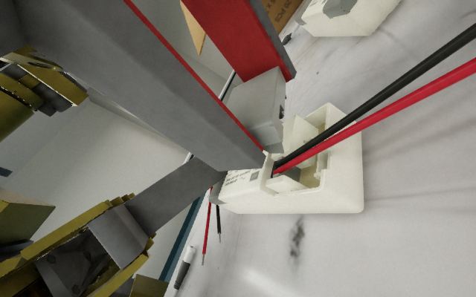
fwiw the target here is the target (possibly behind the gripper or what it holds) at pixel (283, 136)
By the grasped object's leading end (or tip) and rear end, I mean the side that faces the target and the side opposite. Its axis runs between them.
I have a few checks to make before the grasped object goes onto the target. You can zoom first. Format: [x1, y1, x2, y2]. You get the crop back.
[210, 70, 320, 180]
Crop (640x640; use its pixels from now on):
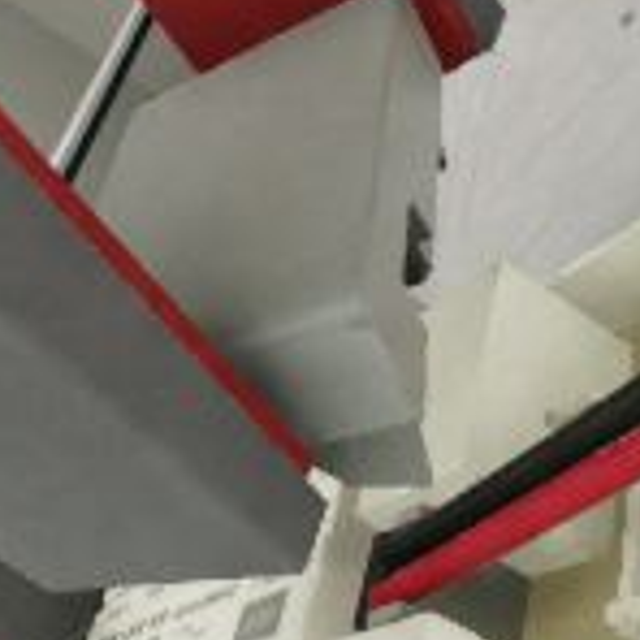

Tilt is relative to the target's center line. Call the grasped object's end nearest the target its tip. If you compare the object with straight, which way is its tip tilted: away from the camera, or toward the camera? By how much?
Away from the camera, 19 degrees

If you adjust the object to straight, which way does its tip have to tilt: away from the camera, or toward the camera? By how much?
Toward the camera, 19 degrees

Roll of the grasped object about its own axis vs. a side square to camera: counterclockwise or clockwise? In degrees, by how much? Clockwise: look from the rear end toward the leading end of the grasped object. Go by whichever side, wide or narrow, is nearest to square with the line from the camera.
clockwise, 28 deg

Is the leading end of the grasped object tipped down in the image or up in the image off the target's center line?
down

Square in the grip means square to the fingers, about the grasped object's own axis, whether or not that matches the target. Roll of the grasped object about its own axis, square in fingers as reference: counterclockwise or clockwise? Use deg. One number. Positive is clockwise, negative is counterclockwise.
-12

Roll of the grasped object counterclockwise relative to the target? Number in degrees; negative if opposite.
11

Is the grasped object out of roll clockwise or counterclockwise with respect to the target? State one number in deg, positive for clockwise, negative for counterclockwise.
-11
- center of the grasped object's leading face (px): (315, 346)
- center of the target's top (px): (428, 386)
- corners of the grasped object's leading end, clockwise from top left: (234, 251), (452, 166), (439, 492), (159, 551)
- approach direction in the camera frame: [0.85, 0.46, 0.25]
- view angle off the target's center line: 65 deg
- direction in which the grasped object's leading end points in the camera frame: [0.55, 0.61, 0.57]
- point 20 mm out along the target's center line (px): (216, 257)
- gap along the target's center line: 0.88 cm
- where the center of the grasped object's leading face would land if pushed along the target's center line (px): (402, 398)
